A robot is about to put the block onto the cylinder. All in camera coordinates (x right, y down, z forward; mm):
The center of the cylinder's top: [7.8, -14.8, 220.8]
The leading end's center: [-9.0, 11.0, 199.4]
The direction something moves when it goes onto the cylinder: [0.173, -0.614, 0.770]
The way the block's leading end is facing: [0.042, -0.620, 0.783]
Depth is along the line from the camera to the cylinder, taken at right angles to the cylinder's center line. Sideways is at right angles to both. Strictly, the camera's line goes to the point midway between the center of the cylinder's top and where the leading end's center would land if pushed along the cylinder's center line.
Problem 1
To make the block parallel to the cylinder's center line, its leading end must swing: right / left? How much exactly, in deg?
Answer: 7.3° right
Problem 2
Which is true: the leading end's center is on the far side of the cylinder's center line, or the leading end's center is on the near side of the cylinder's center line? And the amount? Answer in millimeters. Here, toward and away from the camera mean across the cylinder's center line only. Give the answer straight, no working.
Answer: 9.0 mm to the far side
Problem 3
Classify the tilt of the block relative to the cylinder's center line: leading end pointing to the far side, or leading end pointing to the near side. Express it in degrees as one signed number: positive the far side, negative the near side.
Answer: 1.8
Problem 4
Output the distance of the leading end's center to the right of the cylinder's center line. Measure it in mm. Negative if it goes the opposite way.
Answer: -9.1
